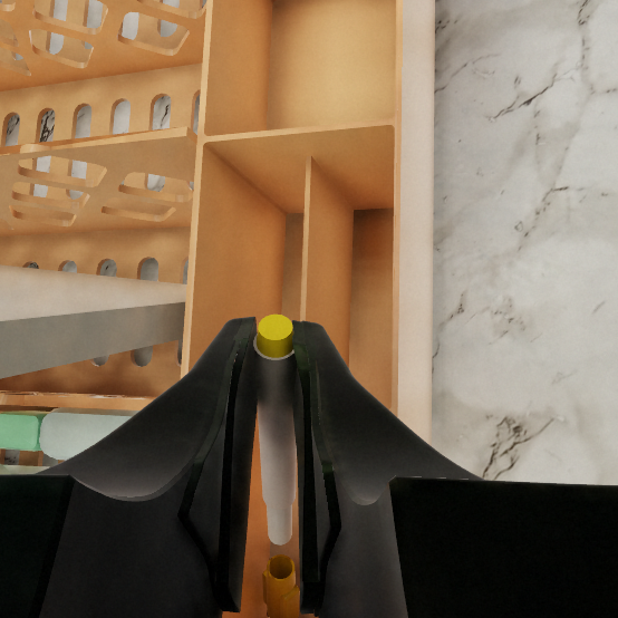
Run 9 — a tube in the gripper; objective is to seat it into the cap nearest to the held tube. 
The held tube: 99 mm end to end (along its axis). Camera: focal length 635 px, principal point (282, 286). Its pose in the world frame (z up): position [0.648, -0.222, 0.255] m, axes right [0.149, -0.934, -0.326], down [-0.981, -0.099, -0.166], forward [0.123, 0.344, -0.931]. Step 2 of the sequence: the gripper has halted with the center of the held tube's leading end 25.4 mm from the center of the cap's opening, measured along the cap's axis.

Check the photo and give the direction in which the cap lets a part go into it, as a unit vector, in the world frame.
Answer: [-0.72, 0.12, -0.68]
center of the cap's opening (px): (280, 567)
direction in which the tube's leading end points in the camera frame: [0.01, 0.71, 0.71]
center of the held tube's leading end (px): (280, 533)
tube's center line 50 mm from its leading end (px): (278, 450)
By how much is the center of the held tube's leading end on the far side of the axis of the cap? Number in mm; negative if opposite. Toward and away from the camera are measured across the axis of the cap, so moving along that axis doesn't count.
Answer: -3.3
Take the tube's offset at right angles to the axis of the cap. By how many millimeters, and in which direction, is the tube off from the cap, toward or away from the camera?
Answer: 3.3 mm toward the camera
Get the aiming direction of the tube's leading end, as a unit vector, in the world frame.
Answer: [-0.61, 0.17, -0.78]
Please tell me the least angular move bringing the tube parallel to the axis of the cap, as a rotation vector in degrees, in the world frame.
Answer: [-1, 9, 3]
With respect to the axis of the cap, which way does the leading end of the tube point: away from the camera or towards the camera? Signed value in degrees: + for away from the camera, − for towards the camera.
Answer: 9
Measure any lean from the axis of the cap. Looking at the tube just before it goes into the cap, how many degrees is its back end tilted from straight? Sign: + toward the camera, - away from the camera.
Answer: +9°
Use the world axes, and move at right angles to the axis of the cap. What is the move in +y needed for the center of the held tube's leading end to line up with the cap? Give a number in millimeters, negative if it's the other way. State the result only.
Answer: 1.0
